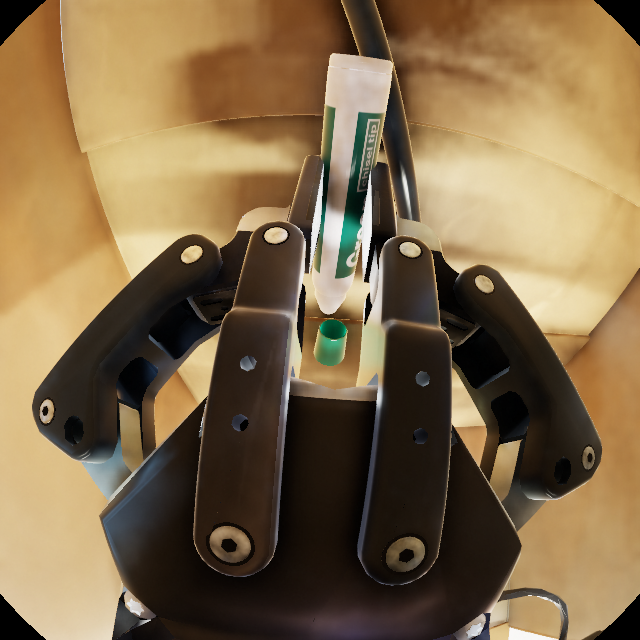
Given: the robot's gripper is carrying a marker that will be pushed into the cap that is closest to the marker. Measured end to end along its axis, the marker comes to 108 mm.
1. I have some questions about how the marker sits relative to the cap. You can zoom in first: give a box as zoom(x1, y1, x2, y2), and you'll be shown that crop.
zoom(210, 190, 400, 380)
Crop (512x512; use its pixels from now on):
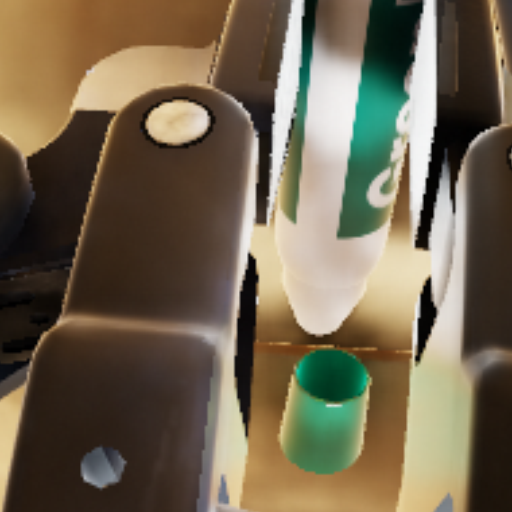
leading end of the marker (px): (319, 317)
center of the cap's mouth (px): (331, 375)
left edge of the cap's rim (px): (297, 369)
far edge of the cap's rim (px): (335, 350)
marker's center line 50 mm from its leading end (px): (351, 81)
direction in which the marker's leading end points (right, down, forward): [-0.07, 0.61, 0.79]
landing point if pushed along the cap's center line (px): (307, 401)
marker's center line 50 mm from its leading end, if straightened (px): (352, 64)
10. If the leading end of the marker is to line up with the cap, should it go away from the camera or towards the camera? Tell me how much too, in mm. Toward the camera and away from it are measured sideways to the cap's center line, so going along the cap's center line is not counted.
away, 8.3 mm
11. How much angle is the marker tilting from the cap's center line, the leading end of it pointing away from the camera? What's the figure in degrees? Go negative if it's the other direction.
6
